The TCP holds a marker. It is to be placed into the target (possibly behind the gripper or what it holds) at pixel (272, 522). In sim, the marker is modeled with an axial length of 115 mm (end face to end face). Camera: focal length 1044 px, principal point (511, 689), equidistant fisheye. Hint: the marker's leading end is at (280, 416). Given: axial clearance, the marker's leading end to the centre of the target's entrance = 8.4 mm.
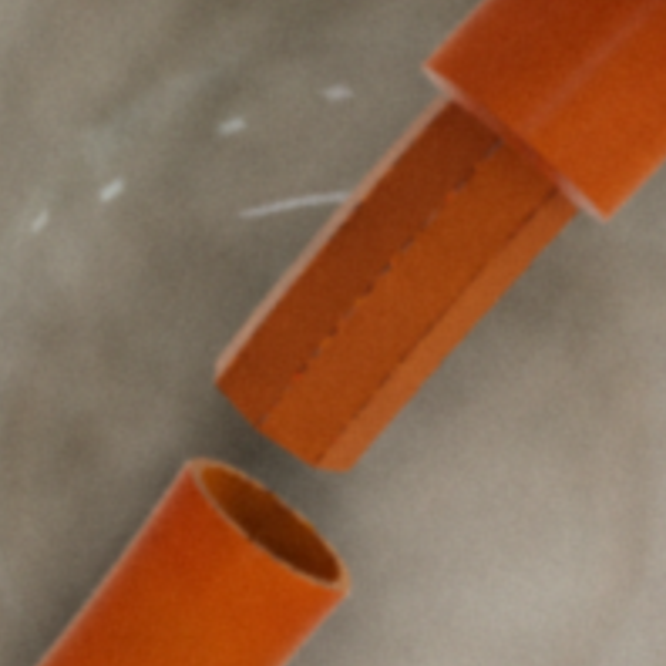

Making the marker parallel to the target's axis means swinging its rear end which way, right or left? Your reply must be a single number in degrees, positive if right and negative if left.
0
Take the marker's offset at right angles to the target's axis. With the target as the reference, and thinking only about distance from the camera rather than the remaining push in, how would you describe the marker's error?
Closer to the camera than the target
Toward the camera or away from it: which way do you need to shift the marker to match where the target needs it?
Away
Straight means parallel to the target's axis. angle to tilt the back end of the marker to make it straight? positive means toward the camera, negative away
-5°
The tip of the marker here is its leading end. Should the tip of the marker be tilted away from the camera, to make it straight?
No
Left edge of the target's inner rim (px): (202, 467)
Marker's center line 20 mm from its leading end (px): (450, 214)
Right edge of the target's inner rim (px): (341, 577)
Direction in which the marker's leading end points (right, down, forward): [-0.66, 0.68, 0.31]
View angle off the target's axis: 75°
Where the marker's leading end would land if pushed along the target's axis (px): (215, 499)
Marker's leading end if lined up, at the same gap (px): (334, 445)
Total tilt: 5°
